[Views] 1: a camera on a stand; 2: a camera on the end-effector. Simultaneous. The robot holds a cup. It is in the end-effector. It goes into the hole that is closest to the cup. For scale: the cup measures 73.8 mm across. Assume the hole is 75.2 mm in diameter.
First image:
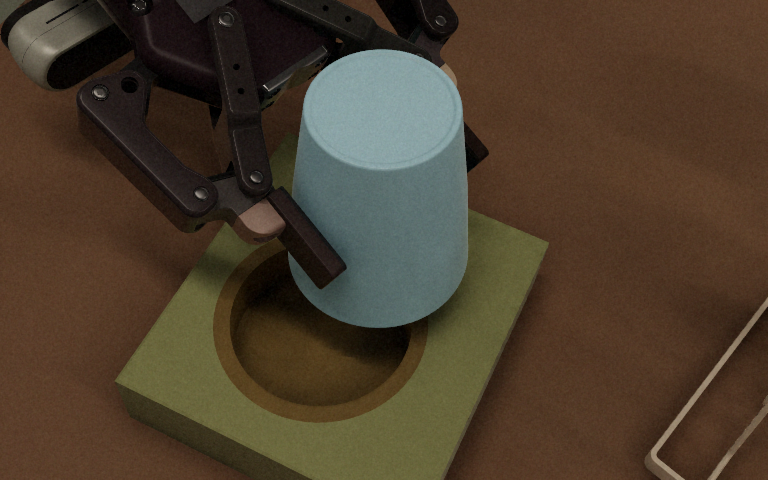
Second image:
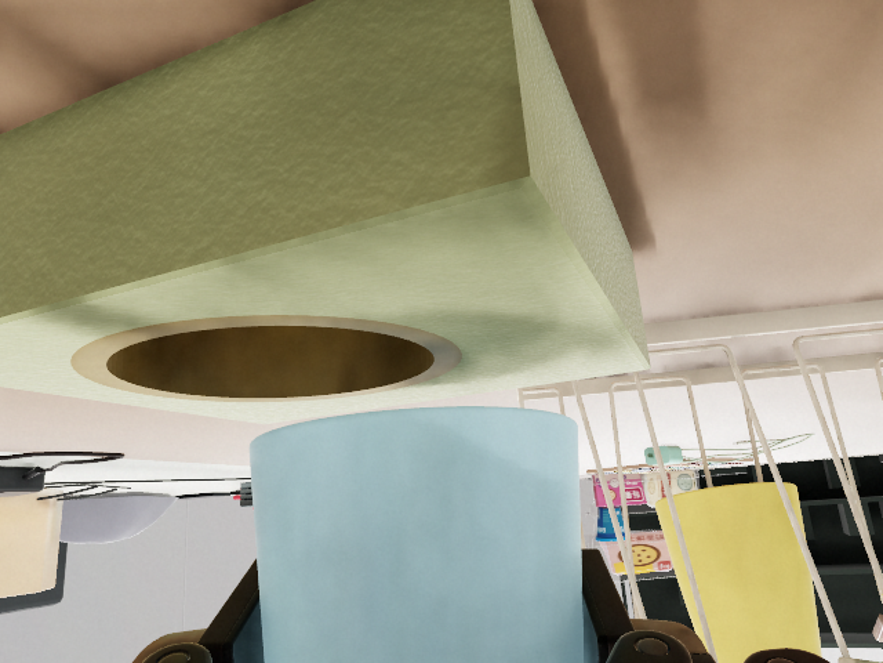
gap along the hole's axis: 19 mm
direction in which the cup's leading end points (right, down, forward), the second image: [-0.07, -0.95, 0.31]
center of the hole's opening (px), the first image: (321, 320)
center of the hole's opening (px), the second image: (279, 369)
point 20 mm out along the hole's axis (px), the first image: (321, 296)
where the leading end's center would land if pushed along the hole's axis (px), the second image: (410, 358)
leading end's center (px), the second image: (415, 439)
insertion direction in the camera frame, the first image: [-0.06, 0.53, 0.84]
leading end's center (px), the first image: (378, 249)
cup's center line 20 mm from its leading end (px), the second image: (420, 529)

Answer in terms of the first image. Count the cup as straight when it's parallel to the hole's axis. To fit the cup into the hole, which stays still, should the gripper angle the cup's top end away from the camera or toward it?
Angle the top end 1.8 degrees toward the camera.

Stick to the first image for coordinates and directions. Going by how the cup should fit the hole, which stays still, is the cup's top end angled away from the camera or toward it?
The top end is angled 1.8 degrees away from the camera.
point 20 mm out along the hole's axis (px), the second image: (279, 453)
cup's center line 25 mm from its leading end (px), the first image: (379, 212)

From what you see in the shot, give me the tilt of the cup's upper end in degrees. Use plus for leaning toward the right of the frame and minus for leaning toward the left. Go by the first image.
-1.9°

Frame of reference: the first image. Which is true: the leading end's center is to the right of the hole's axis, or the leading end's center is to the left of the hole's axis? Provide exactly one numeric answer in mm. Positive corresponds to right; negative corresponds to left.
+21
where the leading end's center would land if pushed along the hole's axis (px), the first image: (375, 272)
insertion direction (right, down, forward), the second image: [-0.07, -0.96, 0.27]

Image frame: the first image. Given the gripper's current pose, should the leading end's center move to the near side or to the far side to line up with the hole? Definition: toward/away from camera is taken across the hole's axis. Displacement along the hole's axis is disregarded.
near side

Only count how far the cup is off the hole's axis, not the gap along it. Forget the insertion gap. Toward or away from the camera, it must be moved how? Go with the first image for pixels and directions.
Toward the camera

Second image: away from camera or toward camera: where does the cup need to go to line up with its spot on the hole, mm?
away from camera, 7 mm

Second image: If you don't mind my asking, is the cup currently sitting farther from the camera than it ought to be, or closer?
closer
